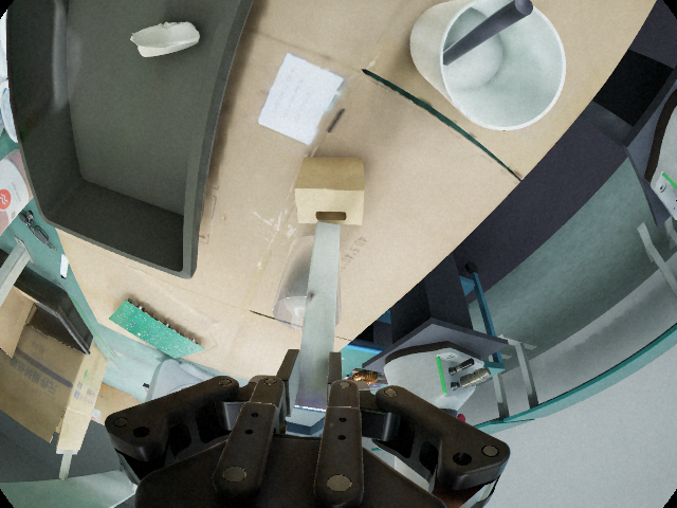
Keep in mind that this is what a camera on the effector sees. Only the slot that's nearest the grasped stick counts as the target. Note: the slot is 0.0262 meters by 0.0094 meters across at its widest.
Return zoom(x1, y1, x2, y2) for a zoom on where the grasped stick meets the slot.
zoom(260, 180, 370, 290)
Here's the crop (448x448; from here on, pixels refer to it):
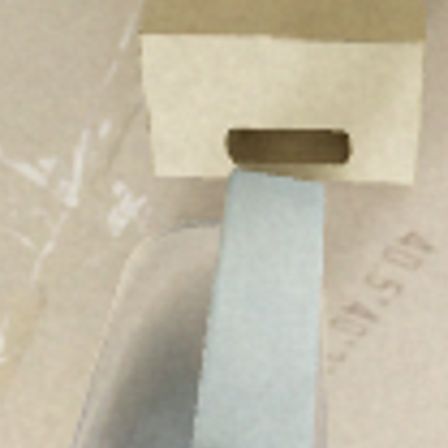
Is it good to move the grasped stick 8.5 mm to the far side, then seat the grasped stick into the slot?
No. That move goes the wrong way. Roll the grasped stick 7 deg counterclockwise, as seen from its rear end. Shift the grasped stick 8.5 mm to the near side. Then guide it straight in.
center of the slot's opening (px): (288, 146)
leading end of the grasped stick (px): (277, 181)
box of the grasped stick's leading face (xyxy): [228, 168, 326, 194]
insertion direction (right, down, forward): [0.04, -0.72, 0.69]
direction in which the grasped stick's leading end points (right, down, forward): [0.05, -0.74, 0.68]
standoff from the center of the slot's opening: 1.5 mm
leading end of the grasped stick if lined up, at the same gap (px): (287, 151)
